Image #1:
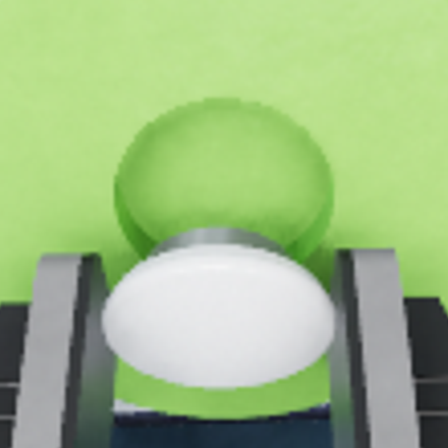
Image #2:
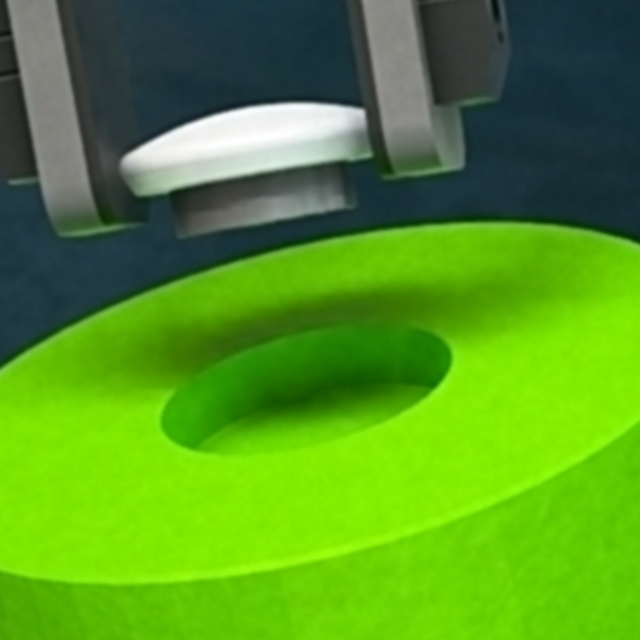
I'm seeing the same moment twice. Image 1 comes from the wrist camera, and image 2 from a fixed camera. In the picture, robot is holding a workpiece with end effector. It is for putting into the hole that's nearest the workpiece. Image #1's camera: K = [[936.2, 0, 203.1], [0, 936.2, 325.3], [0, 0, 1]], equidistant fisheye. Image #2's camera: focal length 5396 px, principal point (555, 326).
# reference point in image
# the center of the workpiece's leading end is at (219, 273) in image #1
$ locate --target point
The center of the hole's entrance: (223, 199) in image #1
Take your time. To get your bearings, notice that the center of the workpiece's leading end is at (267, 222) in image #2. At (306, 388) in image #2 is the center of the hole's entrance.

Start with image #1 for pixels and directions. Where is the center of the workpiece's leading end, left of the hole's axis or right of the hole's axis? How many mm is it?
Left, 0.4 mm

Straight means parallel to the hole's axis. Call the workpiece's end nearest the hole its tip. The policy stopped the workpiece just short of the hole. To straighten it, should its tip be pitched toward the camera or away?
Its tip should be pitched away from the camera.

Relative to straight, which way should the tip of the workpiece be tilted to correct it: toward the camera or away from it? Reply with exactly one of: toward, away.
away

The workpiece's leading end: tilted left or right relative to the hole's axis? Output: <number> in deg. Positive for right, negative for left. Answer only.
-1

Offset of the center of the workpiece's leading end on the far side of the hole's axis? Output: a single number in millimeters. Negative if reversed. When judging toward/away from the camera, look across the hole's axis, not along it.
-0.4
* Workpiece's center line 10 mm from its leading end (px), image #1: (219, 341)
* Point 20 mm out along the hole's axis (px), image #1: (222, 278)
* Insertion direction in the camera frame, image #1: [0.03, -0.61, 0.79]
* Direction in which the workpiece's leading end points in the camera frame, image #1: [0.01, -0.85, 0.52]
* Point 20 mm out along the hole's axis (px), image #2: (262, 216)
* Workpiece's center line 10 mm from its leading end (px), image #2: (250, 127)
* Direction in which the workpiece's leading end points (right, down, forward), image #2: [0.17, 0.98, 0.02]
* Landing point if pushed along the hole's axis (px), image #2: (309, 389)
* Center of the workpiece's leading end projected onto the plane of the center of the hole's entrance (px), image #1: (221, 197)

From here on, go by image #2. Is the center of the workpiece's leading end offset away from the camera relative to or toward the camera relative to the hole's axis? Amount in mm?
Toward, 0.5 mm

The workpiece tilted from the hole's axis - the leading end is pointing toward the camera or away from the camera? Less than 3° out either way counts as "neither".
Toward

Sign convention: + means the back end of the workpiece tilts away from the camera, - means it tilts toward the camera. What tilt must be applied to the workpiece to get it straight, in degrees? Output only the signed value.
-21
